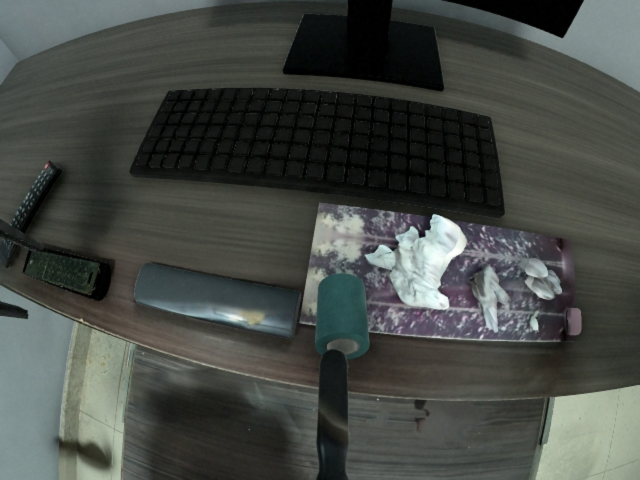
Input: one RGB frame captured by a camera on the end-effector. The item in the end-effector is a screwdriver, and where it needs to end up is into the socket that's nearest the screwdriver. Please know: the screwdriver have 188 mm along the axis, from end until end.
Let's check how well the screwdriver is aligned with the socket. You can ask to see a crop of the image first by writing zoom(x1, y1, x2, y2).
zoom(260, 300, 410, 450)
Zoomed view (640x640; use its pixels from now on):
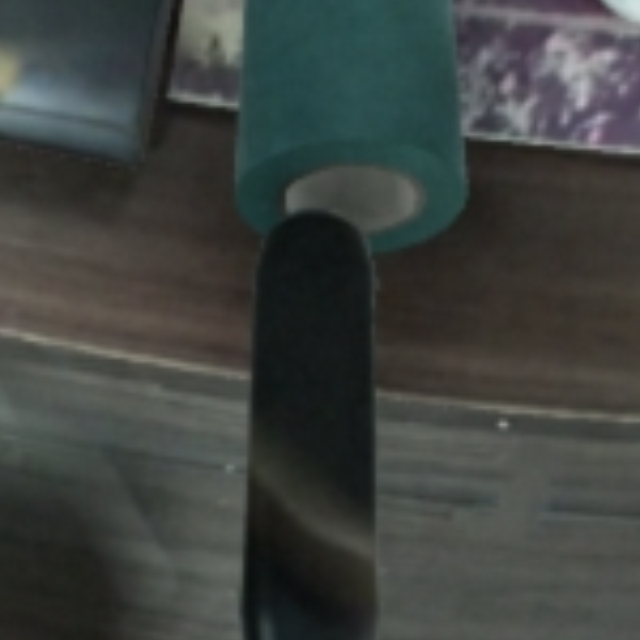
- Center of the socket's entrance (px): (350, 201)
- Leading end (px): (314, 216)
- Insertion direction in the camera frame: [0.03, -0.64, 0.77]
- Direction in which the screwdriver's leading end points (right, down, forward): [0.03, -0.64, 0.77]
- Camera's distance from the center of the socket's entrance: 21.5 cm
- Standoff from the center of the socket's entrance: 0.32 cm
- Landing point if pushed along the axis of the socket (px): (314, 199)
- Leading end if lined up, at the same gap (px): (351, 218)
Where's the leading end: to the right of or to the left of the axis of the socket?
Left
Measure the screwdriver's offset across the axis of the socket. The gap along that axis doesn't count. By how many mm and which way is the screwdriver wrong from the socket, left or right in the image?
5.6 mm left
